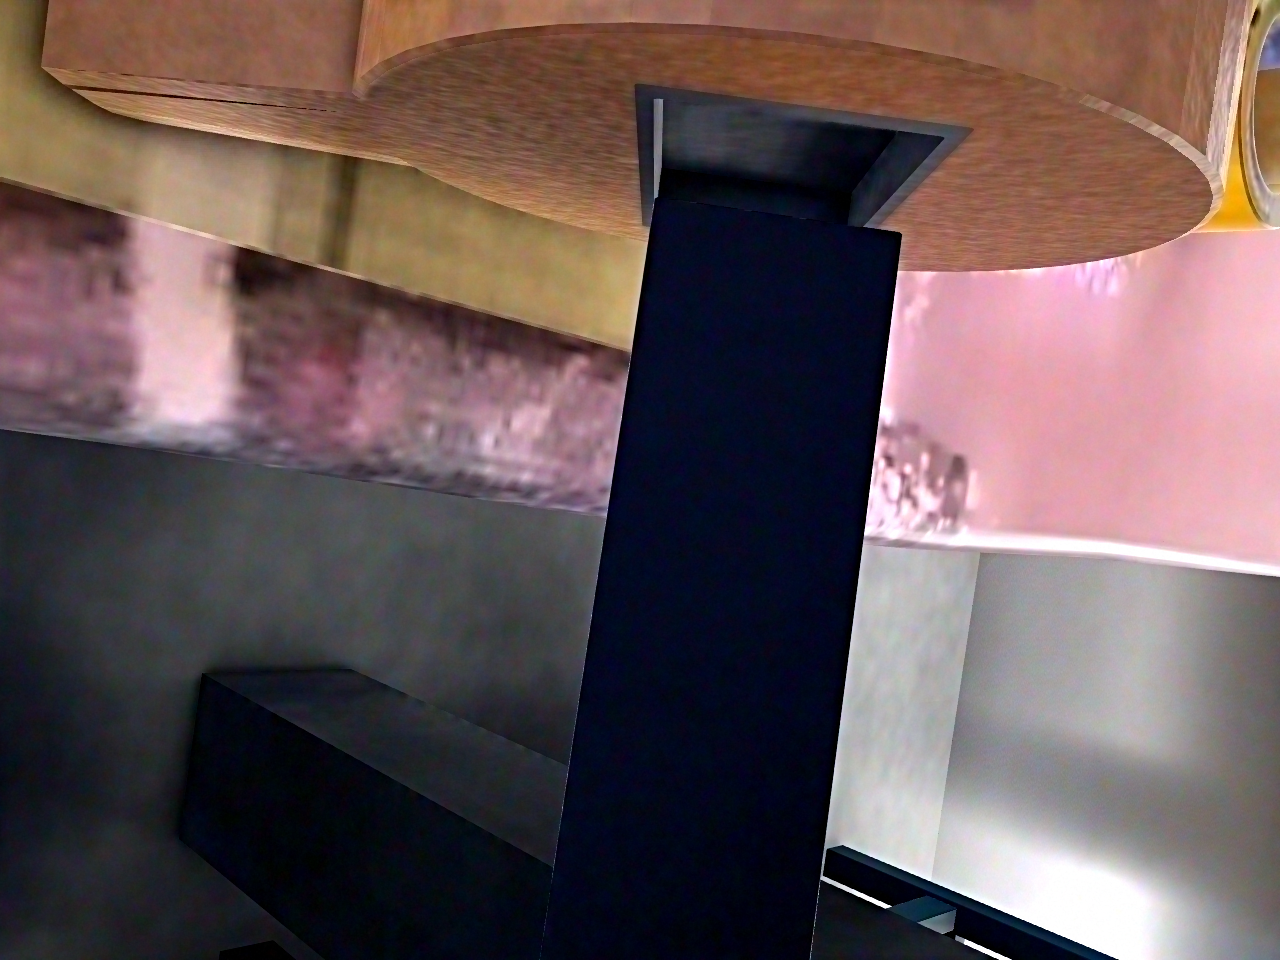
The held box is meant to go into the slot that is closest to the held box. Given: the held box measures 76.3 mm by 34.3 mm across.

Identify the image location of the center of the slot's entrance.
[768, 188]

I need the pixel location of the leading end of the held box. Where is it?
[750, 288]

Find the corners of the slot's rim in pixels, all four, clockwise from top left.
[653, 98], [946, 137], [843, 248], [654, 222]

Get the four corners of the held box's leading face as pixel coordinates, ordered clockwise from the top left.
[654, 194], [903, 230], [814, 351], [646, 327]

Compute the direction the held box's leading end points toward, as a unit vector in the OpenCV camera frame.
[0.15, -0.98, 0.10]

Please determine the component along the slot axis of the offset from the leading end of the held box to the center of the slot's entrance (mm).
15.6 mm

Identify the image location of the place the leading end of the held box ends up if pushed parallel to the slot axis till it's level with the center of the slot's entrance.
[762, 197]

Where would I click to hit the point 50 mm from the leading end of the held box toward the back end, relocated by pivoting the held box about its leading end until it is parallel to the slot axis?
[709, 579]

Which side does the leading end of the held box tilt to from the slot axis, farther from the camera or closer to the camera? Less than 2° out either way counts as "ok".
Farther

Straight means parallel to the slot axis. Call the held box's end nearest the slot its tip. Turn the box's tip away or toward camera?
toward

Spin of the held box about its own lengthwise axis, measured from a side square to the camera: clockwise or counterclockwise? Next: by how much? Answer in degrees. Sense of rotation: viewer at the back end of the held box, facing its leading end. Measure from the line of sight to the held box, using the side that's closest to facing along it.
Clockwise, 4°

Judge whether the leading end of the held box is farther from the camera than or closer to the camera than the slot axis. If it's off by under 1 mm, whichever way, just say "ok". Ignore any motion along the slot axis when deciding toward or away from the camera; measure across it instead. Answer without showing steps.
Farther

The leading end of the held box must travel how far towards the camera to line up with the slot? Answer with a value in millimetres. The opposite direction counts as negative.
+6.1

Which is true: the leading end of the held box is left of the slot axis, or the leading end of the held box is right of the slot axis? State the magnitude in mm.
Left, 0.8 mm
